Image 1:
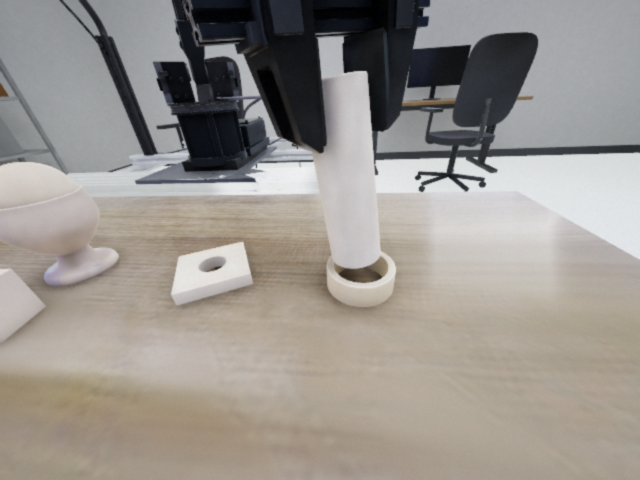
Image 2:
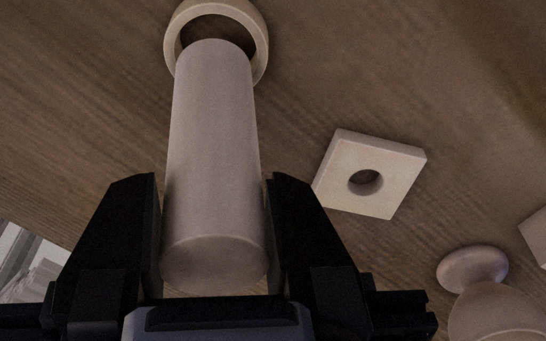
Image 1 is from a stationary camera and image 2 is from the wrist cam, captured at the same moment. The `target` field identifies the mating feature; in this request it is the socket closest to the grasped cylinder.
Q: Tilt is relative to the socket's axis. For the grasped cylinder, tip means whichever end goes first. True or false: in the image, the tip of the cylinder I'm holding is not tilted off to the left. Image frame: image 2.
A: False

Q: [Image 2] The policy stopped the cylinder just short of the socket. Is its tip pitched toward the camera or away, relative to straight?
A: Its tip is pitched toward the camera.

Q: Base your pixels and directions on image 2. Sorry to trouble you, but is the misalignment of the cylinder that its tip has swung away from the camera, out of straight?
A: No

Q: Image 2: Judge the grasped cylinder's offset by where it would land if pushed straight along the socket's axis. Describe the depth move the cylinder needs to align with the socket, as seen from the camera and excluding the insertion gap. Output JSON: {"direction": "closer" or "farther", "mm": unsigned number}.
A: {"direction": "closer", "mm": 4.8}
